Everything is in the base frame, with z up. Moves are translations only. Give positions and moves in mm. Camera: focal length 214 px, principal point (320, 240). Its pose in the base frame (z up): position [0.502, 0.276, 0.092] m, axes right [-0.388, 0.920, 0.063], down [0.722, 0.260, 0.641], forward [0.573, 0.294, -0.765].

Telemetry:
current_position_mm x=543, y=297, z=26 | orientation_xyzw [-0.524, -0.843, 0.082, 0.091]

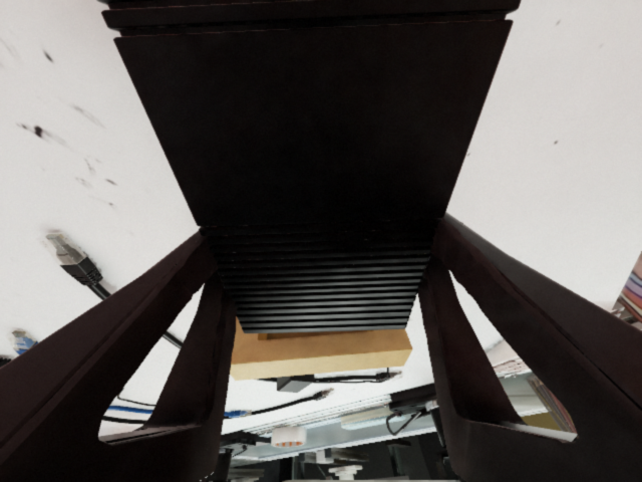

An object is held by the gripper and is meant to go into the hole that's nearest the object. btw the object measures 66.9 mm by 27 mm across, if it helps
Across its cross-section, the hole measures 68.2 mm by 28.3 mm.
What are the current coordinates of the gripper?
x=543, y=297, z=26
